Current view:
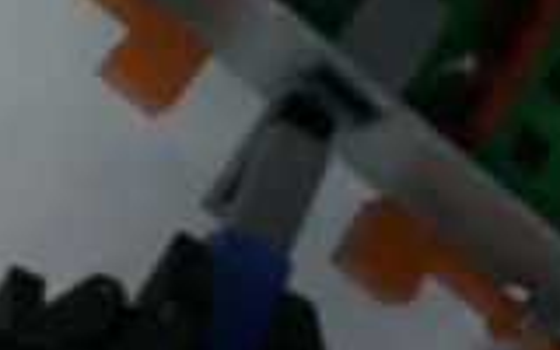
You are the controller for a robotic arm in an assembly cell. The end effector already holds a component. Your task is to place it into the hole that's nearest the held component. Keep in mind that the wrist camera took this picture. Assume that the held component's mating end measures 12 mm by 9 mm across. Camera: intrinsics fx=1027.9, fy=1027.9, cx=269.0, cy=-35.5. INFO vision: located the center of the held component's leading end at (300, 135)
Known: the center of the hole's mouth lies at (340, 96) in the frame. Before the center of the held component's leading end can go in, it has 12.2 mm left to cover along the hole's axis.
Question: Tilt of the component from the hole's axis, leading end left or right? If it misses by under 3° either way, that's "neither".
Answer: Left
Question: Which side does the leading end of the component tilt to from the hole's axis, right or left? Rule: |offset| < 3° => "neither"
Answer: Left
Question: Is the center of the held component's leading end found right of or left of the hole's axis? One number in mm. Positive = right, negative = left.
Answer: -2
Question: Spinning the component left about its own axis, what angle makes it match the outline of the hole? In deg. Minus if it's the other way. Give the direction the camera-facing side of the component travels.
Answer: 1.2
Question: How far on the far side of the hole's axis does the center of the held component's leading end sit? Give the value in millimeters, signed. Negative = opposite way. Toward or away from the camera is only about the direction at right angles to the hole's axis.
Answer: -2
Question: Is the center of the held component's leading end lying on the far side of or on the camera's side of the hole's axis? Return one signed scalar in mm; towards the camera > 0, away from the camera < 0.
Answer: 2
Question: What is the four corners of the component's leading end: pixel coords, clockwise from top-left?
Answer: (269, 124), (285, 118), (333, 147), (316, 152)
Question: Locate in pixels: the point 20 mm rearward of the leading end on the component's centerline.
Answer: (257, 231)
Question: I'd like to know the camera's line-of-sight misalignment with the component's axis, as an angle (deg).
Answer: 72.1
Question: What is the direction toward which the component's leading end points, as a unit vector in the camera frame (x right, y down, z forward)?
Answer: [0.41, -0.80, 0.43]
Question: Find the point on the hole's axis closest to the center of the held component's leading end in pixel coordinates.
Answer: (308, 145)
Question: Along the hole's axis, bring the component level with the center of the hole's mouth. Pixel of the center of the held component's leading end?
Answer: (333, 87)
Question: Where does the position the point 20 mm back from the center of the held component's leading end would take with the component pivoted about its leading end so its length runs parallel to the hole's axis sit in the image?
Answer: (243, 221)
